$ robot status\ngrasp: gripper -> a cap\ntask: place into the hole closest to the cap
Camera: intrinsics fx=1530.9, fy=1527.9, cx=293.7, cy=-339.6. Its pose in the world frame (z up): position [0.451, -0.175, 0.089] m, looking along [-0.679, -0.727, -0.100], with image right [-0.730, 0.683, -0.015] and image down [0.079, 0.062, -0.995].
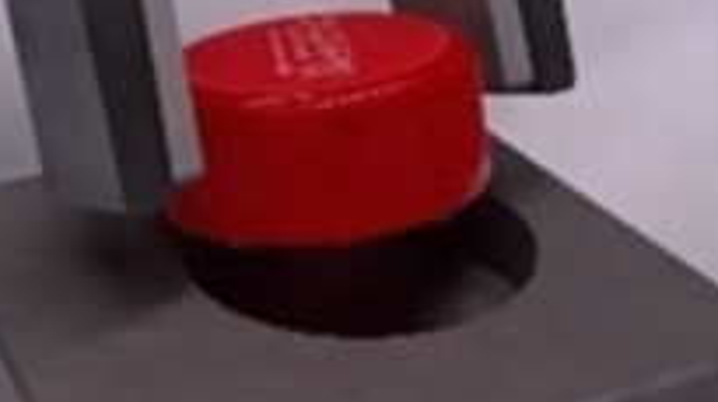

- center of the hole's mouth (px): [358, 242]
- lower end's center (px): [325, 184]
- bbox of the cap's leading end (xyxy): [163, 129, 489, 252]
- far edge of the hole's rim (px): [356, 166]
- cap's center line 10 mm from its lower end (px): [315, 76]
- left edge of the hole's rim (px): [181, 242]
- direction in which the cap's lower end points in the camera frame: [0.10, 0.99, 0.02]
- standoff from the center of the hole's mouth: 3.9 mm
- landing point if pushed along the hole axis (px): [326, 225]
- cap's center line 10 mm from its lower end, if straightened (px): [324, 78]

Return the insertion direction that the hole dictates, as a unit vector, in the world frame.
[0.00, 0.00, -1.00]

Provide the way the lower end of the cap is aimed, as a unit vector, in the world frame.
[-0.01, 0.12, -0.99]

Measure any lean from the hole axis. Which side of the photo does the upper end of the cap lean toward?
The left.

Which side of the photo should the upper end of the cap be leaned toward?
The right.

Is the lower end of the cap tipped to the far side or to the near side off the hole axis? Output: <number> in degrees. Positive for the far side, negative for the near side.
-5

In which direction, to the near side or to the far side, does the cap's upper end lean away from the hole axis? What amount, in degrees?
5° to the far side

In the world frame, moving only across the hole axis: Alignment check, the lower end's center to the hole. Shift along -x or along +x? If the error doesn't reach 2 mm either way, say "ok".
ok

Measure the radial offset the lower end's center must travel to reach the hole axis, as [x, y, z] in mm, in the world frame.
[0.2, 4.4, 0.0]

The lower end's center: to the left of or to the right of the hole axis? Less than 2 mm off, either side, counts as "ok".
left

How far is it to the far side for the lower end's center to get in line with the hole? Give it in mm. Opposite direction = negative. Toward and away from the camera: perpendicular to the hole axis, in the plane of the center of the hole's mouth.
-3.3

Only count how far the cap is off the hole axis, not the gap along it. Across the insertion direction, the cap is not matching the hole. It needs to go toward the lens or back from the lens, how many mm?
Toward the lens, 3.3 mm.

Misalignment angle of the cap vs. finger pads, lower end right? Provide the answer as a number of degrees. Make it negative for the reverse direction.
0
